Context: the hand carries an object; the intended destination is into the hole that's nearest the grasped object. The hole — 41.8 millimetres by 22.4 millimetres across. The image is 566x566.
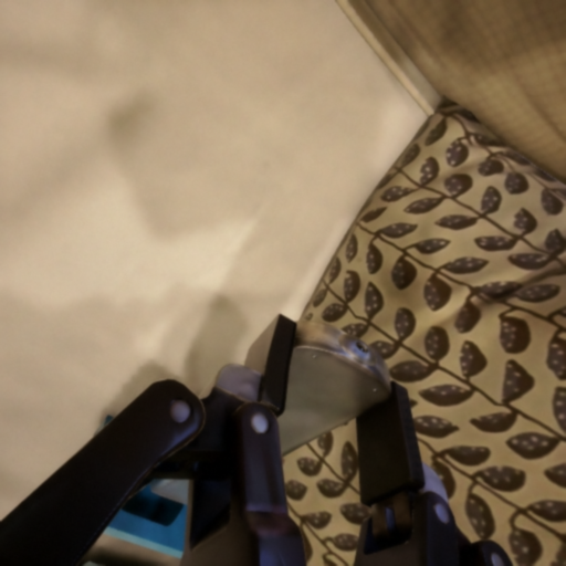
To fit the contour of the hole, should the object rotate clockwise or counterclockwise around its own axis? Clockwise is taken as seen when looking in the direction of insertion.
counterclockwise
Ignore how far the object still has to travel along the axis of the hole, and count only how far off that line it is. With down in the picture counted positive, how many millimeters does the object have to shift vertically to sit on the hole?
3 mm
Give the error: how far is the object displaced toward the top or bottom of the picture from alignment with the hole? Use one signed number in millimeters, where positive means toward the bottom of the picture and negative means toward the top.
-3 mm
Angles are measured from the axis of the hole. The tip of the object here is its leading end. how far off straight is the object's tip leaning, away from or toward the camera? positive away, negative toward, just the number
+8°
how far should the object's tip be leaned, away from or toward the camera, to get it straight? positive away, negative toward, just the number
-8°
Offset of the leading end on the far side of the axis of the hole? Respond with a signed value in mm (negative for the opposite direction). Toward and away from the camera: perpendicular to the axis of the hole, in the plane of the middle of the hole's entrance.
9
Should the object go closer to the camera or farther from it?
Closer
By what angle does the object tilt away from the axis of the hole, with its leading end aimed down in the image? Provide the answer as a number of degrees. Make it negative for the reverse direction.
12
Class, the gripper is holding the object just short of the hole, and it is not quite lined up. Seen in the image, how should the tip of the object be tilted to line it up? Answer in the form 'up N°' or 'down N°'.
up 12°
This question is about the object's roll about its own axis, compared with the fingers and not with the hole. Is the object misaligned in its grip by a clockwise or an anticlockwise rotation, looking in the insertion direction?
Anticlockwise
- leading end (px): [170, 489]
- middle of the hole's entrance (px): [153, 496]
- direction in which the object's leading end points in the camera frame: [-0.56, 0.60, 0.57]
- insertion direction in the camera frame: [-0.69, 0.39, 0.61]
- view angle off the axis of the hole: 27°
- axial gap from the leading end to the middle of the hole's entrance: 2 mm
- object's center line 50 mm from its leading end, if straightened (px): [219, 485]
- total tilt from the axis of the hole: 15°
